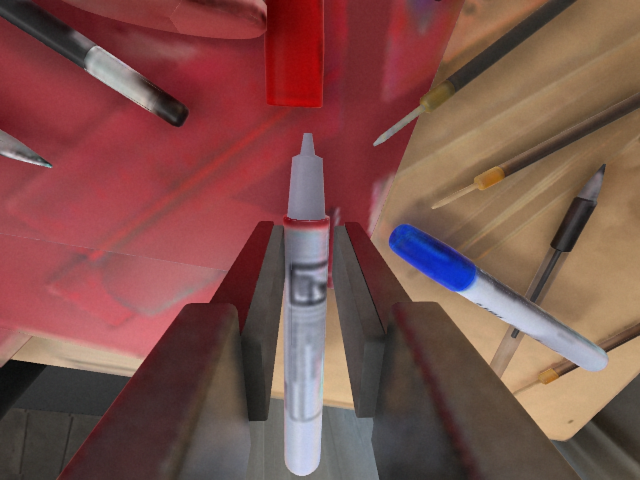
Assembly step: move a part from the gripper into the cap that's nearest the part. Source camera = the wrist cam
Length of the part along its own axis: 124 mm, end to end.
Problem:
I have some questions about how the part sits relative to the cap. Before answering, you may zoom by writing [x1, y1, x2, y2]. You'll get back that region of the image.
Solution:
[210, 80, 370, 240]
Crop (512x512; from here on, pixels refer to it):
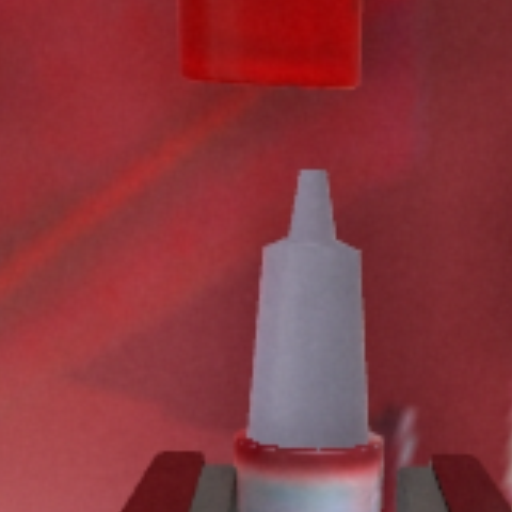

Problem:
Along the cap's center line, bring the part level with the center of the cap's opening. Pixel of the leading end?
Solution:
[316, 88]

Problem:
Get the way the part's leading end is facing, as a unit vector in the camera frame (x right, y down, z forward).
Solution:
[0.04, -0.96, -0.27]

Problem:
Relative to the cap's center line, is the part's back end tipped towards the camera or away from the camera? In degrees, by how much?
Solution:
9° towards

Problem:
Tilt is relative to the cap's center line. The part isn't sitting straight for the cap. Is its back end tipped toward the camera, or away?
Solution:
Toward

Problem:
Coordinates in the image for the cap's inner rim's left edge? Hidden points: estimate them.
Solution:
[193, 81]

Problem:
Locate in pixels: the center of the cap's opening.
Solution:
[270, 85]

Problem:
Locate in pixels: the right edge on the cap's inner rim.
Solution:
[346, 89]

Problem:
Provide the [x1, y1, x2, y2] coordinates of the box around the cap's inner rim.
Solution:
[193, 81, 345, 89]

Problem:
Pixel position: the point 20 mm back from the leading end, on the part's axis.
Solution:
[307, 391]

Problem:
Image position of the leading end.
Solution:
[313, 170]
